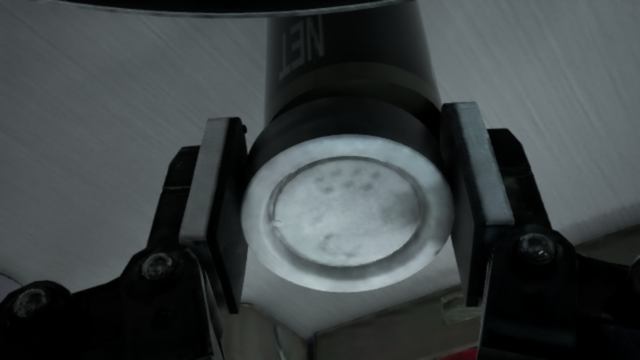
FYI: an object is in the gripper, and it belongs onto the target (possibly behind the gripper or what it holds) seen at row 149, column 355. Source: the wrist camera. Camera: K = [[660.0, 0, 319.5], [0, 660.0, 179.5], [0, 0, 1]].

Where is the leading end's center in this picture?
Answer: [344, 179]

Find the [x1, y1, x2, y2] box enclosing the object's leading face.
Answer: [245, 96, 443, 248]

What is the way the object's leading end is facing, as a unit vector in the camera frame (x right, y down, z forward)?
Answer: [-0.01, -0.65, 0.76]

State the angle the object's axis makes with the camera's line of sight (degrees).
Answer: 40°

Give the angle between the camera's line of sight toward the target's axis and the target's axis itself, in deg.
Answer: 48°

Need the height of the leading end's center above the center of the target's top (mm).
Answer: 11.2 mm

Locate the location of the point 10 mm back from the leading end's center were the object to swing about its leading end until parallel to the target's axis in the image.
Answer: [347, 219]

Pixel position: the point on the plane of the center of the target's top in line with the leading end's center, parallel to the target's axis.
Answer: [341, 139]

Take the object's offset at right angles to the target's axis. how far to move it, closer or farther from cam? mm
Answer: farther, 3.3 mm

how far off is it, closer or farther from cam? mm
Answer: closer, 3.3 mm

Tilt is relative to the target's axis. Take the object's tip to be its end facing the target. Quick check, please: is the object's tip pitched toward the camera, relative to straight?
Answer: No

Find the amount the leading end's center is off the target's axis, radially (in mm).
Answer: 4.4 mm
